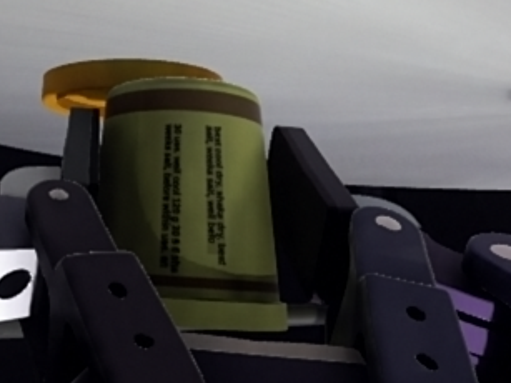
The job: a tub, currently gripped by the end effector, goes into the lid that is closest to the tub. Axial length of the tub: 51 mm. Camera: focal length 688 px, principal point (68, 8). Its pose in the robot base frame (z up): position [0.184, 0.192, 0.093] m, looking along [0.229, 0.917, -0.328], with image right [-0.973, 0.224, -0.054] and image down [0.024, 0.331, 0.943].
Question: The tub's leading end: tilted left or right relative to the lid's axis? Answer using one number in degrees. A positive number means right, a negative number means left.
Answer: 0
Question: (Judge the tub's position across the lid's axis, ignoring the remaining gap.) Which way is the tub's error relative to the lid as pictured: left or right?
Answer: Right
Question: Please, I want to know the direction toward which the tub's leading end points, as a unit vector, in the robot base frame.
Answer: [0.00, 0.03, -1.00]
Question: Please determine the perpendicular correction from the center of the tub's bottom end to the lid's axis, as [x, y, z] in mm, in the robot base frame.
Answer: [15.2, 19.0, 0.0]
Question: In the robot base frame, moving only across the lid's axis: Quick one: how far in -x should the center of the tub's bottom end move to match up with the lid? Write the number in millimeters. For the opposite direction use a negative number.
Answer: -15.2
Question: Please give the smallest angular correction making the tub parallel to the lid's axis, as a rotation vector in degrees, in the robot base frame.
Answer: [-2, 0, 0]
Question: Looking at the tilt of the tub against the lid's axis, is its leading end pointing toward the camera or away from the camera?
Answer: Away
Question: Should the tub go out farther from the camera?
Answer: Yes
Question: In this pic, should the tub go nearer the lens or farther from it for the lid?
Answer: Farther
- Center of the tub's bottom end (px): (182, 95)
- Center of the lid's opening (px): (131, 107)
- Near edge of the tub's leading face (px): (185, 75)
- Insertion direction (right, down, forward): [0.05, -0.94, 0.33]
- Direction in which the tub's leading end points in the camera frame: [0.07, -0.93, 0.36]
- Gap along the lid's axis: 0.8 mm
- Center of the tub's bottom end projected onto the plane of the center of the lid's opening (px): (182, 92)
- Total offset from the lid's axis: 24.3 mm
